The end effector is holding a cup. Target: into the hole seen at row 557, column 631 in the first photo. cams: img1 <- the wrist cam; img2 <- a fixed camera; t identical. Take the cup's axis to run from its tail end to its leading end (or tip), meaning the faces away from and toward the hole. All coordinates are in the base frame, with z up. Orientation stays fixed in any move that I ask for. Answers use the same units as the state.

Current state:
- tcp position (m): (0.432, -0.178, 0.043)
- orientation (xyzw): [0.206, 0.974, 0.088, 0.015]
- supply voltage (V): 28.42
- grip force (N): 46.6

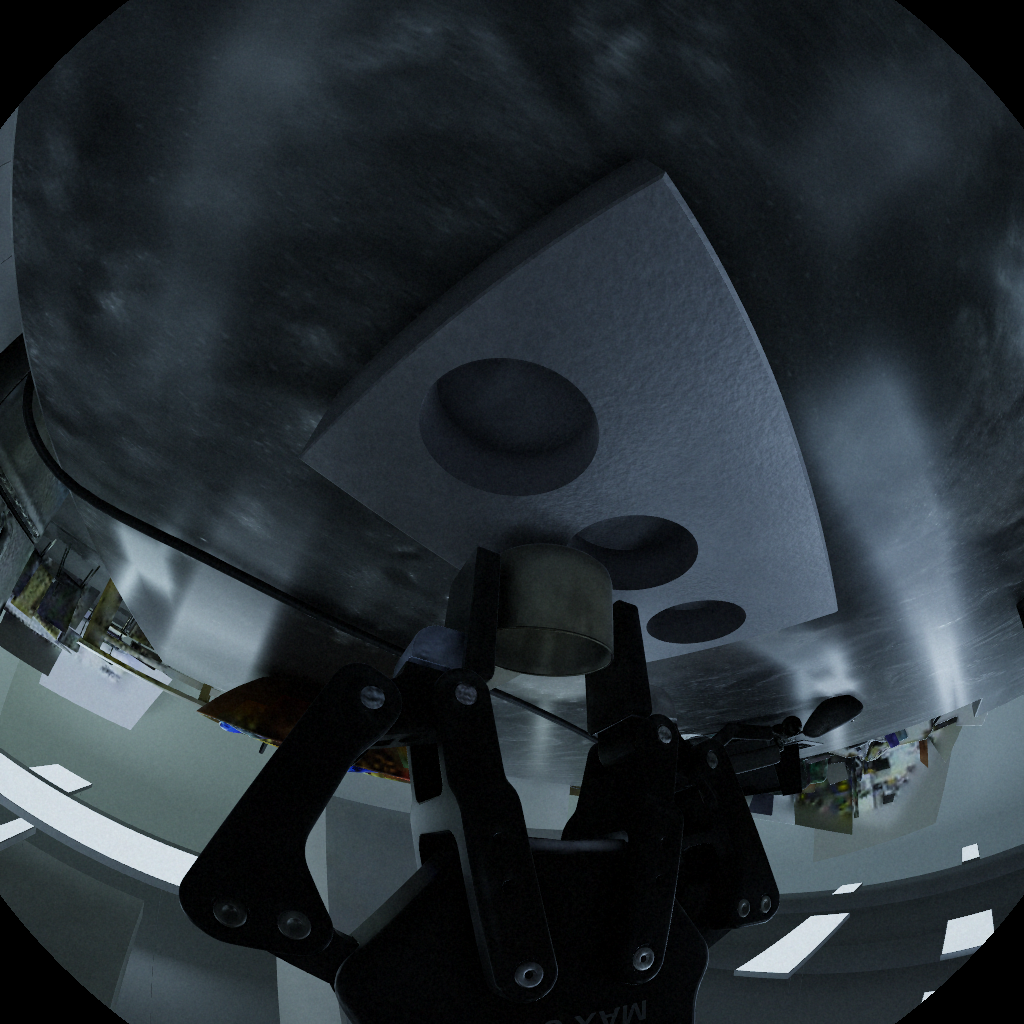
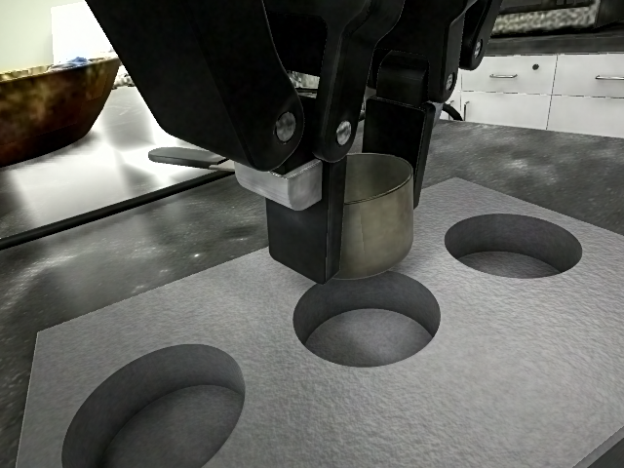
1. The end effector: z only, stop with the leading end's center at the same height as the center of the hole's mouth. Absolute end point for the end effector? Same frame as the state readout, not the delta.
(0.432, -0.178, 0.039)
